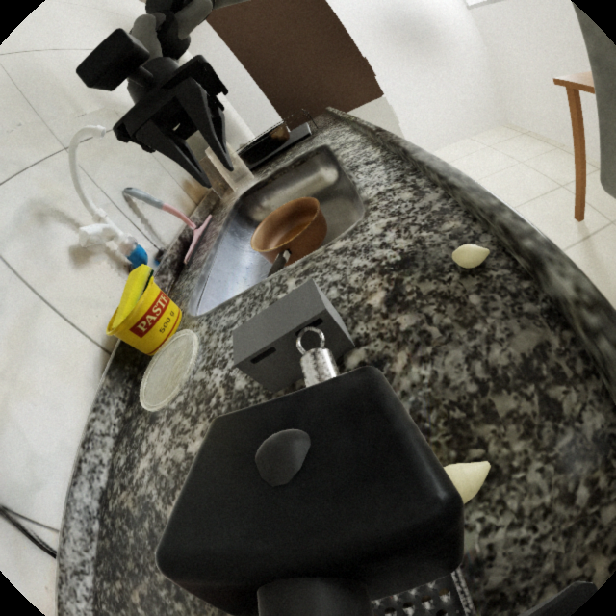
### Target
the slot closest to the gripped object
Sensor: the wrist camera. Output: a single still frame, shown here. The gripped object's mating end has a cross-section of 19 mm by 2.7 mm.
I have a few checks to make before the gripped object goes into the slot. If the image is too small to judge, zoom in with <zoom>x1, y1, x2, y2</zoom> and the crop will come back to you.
<zoom>250, 310, 350, 410</zoom>
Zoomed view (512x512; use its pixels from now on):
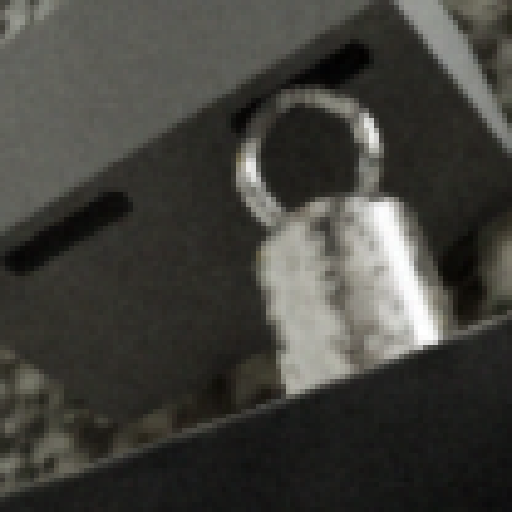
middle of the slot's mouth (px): (300, 90)
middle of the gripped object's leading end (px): (286, 90)
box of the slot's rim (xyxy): [229, 41, 372, 137]
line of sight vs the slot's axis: 43°
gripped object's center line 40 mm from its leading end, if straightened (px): (362, 318)
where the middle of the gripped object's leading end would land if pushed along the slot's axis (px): (283, 82)
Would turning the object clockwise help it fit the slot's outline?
No.
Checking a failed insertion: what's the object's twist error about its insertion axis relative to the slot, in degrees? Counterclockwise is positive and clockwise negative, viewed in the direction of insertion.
-13°
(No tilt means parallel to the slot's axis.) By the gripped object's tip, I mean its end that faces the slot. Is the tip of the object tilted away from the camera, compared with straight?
No
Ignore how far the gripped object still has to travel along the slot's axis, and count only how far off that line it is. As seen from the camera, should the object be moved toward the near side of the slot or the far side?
far
